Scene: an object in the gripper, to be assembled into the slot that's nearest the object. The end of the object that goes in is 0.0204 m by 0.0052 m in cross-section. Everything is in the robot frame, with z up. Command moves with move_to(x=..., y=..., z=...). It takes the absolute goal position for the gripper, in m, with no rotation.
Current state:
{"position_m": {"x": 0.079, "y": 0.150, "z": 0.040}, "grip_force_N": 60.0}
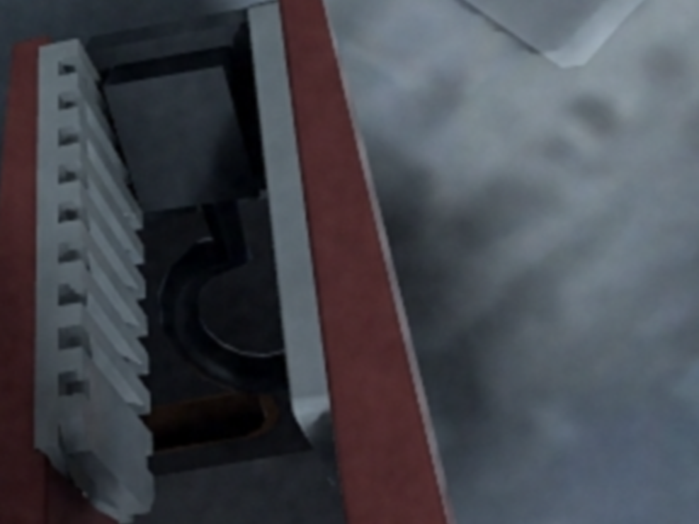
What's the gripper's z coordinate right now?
0.040
